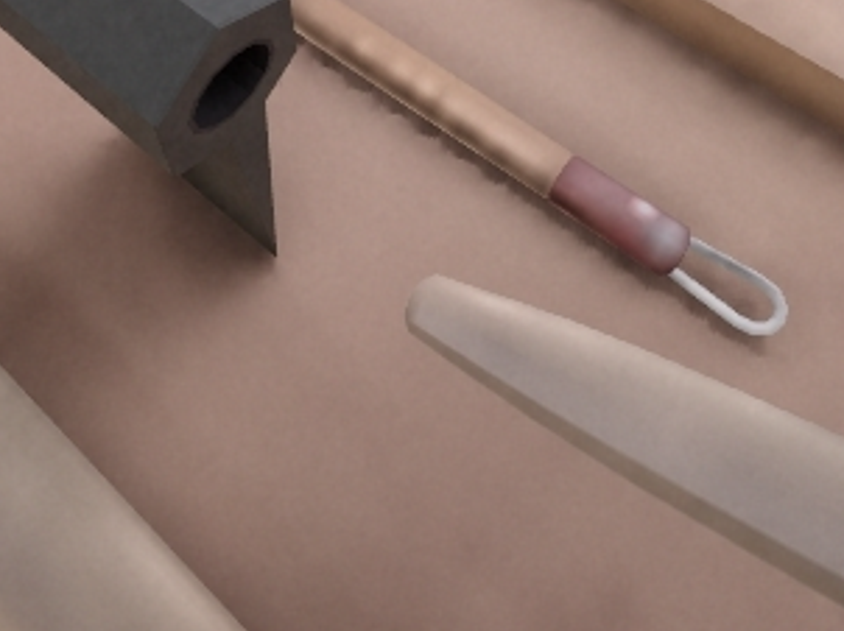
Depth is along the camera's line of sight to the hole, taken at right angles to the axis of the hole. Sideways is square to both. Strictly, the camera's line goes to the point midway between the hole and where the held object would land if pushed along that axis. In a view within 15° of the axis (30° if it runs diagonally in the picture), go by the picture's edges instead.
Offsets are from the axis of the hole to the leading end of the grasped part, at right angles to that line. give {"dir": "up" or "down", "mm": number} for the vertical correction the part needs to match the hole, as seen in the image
{"dir": "up", "mm": 6.7}

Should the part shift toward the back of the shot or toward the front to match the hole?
Toward the back

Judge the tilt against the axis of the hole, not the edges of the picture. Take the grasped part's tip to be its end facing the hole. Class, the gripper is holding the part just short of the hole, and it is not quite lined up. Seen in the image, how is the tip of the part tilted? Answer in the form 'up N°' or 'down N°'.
down 12°

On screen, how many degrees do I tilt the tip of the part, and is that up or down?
12°, up
